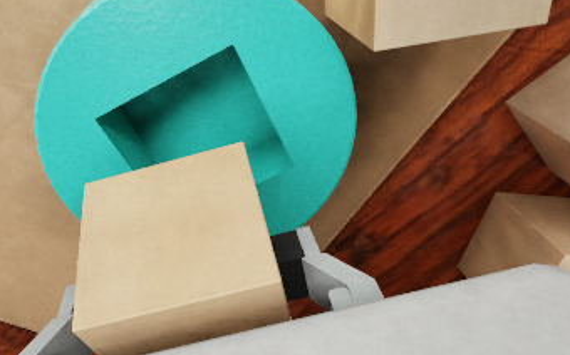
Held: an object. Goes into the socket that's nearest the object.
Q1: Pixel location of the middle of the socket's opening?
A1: (199, 143)

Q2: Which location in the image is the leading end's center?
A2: (184, 210)

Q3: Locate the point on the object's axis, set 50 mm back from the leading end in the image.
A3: (198, 324)

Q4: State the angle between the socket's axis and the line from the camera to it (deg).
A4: 26.6°

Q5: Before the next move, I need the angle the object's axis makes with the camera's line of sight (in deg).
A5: 49.6°

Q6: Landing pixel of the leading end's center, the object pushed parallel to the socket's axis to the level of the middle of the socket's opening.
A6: (184, 186)

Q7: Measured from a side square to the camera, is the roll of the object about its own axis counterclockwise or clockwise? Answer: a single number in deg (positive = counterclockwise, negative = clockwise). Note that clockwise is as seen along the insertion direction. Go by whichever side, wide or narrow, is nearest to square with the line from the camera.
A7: +11.3

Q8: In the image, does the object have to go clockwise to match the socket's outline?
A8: No.

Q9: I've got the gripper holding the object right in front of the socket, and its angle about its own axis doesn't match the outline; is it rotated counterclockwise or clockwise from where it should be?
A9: It's rotated 12.9° clockwise from where it should be.

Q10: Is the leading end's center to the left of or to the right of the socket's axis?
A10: Left

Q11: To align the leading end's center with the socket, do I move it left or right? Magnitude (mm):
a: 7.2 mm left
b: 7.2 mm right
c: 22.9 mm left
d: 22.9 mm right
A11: b

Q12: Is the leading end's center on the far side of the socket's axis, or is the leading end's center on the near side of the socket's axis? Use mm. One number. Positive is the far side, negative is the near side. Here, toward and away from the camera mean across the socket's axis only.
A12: +20.6

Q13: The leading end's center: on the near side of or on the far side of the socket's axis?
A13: Far side

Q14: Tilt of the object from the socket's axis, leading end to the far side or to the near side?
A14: Near side

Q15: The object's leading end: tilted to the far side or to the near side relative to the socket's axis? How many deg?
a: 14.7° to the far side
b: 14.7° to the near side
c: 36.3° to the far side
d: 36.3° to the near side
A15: b
